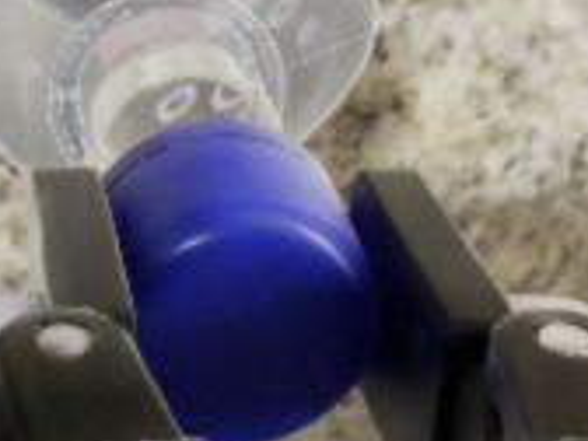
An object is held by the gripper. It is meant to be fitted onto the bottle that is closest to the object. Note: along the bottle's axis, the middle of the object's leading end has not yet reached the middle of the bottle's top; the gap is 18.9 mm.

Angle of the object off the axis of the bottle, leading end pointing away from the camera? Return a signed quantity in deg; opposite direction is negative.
-3
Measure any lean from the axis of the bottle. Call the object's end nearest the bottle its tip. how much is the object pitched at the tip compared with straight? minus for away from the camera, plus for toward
+3°
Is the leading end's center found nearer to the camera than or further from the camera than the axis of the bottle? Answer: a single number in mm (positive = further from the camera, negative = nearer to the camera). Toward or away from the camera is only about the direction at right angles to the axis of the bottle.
2
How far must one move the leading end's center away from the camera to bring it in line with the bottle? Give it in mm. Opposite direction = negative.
-2
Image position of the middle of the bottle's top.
(186, 159)
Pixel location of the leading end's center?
(208, 239)
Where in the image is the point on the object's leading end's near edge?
(172, 126)
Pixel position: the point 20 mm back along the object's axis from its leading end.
(237, 333)
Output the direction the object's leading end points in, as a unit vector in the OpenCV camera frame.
[-0.01, -0.49, 0.87]
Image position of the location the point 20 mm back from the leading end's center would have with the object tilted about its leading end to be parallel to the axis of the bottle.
(236, 326)
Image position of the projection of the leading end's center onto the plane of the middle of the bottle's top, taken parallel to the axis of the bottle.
(187, 171)
